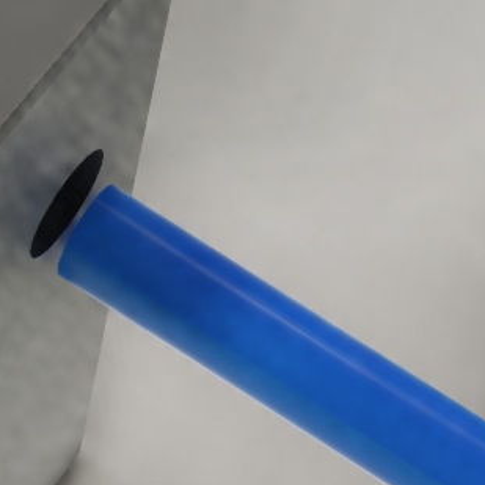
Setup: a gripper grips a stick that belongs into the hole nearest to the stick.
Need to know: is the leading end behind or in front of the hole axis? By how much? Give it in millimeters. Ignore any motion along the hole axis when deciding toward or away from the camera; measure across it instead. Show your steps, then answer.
Leading end at (84,228), hole at (67,203)
Gap along the axis ≈ 1.3 mm
Pushed straight in, it lands at (70,220)
Its miss has a component of 11.7 px away from the viewer
Scale that way ≈ 3.04 px/mm
Offset = 11.7 / 3.04 = 3.8 mm
=> 3.8 mm behind
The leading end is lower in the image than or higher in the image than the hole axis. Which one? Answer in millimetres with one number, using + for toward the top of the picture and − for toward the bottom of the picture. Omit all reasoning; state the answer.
-0.9
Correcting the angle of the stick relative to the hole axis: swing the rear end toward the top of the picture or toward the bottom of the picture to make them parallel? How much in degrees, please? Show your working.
Leading end at (84,228)
30 mm back along its center line: (416,444)
If it were straight, that would be at (418,441)
The difference has a component of 3.6 px toward the bottom of the picture
At about 13.42 px/mm, that's 3.6 / 13.42 = 0.3 mm
Its rear end leans asin(0.3 / 30) = 1° that way, so its leading end points toward the top of the picture
=> 1° up
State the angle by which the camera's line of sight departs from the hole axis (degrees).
77
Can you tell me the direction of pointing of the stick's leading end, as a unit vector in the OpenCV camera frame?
[-0.83, -0.55, 0.10]
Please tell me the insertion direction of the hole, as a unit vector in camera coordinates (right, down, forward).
[-0.84, -0.54, 0.08]
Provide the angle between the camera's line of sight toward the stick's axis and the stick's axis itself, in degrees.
77
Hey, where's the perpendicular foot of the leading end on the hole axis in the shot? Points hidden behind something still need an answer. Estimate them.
(81,213)
